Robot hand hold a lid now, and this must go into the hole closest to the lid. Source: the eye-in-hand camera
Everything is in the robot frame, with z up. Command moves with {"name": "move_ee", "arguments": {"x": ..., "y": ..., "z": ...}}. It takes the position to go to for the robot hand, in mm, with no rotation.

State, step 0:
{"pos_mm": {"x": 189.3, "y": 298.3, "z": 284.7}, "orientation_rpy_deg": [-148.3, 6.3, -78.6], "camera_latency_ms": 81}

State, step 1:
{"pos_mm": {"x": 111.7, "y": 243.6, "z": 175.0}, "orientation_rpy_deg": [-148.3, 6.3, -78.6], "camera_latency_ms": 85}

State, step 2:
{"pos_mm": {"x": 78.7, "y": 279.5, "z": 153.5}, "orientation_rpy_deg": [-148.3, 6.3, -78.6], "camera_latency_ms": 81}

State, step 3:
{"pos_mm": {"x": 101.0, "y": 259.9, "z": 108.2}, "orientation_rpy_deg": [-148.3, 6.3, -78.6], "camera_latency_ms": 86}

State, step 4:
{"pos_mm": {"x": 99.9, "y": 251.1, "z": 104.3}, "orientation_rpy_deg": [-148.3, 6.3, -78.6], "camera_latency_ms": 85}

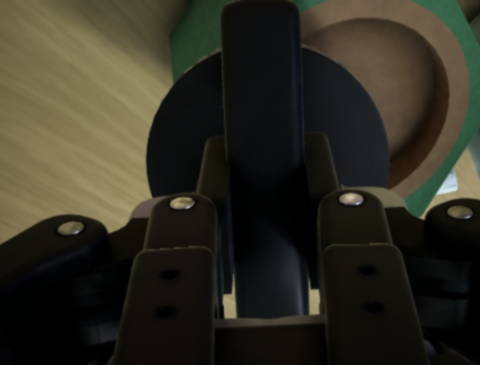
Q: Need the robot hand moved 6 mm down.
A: {"name": "move_ee", "arguments": {"x": 99.9, "y": 251.1, "z": 98.3}}

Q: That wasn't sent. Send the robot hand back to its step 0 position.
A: {"name": "move_ee", "arguments": {"x": 189.3, "y": 298.3, "z": 284.7}}
